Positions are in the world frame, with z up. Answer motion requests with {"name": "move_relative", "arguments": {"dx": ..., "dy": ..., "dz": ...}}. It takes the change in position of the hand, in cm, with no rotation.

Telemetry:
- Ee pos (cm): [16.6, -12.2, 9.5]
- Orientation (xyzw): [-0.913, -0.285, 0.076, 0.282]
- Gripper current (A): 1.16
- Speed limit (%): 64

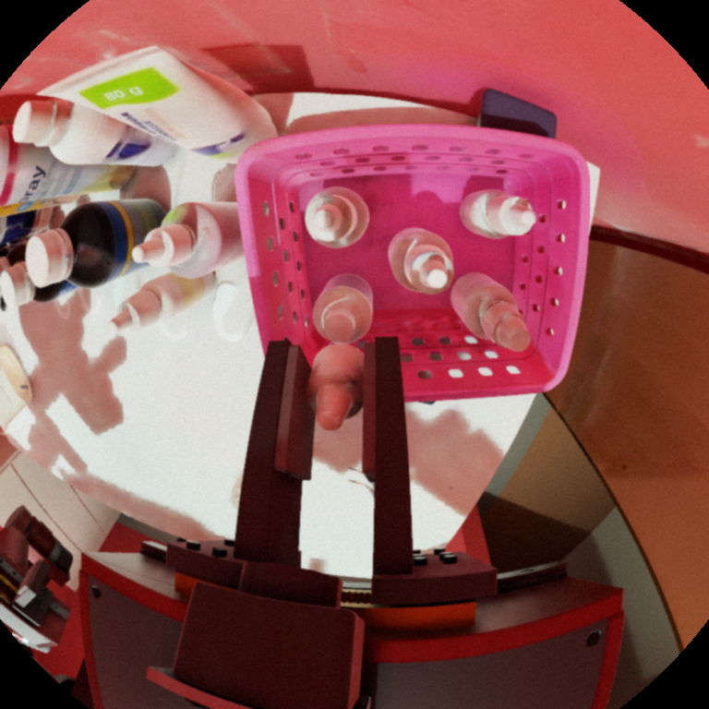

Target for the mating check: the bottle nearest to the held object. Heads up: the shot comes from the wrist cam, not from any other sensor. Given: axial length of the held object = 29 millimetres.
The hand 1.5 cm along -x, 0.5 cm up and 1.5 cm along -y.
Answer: {"name": "move_relative", "arguments": {"dx": -1.5, "dy": -1.5, "dz": 0.5}}
